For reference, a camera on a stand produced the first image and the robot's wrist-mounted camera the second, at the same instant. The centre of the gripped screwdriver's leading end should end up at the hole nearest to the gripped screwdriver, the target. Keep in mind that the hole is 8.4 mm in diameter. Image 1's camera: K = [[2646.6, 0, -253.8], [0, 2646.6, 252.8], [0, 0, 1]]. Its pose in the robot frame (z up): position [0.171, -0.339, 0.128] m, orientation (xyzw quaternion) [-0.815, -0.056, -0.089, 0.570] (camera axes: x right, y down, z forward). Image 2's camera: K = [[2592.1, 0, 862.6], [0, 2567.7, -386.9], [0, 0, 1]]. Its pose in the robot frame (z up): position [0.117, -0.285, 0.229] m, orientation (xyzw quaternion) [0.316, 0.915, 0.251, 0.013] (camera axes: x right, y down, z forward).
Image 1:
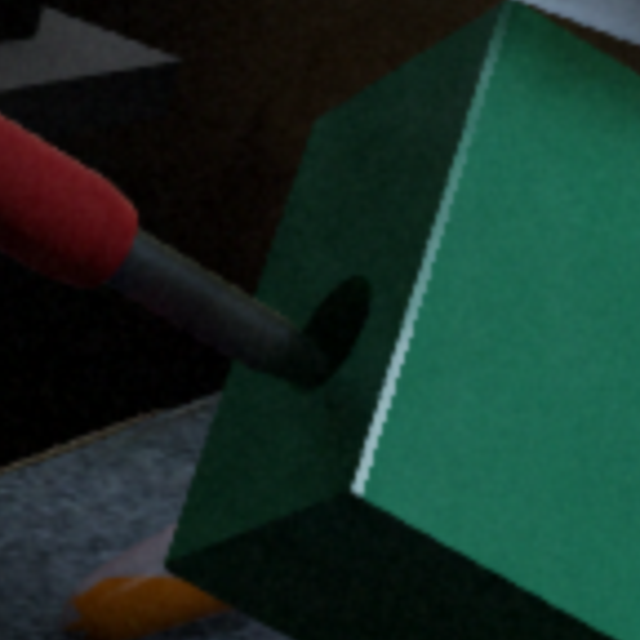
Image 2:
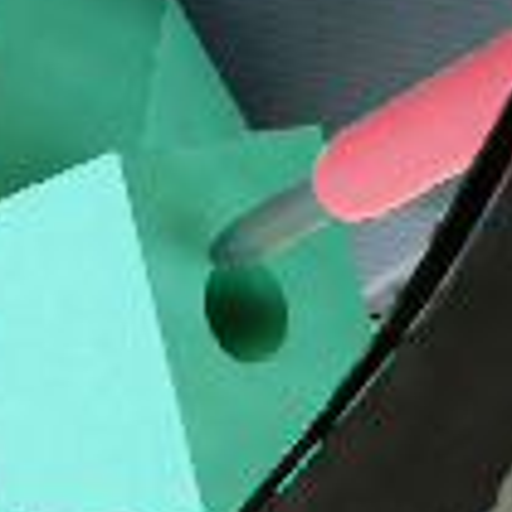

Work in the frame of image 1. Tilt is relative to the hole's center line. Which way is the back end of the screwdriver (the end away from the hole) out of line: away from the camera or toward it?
Toward it
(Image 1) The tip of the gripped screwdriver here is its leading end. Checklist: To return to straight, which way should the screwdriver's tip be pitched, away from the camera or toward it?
The tip should be pitched 10° toward the camera.
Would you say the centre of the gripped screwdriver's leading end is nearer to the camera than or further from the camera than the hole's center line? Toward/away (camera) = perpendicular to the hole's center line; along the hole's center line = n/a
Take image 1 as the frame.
nearer
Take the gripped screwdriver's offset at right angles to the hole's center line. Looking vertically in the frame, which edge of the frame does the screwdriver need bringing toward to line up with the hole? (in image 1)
The top edge
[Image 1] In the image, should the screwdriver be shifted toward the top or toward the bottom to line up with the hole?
Toward the top
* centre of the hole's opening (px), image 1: [329, 335]
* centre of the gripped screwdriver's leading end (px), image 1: [319, 374]
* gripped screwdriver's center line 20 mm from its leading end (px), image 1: [60, 218]
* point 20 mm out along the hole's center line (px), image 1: [56, 179]
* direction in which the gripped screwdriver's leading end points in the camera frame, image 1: [0.82, 0.46, 0.35]
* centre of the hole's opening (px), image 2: [246, 309]
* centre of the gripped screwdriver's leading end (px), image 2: [217, 255]
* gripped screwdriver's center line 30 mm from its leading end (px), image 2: [458, 116]
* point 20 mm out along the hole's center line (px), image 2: [439, 234]
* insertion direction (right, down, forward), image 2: [-0.80, 0.39, 0.45]
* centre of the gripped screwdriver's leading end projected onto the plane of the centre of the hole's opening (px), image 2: [207, 259]
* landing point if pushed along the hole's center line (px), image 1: [334, 382]
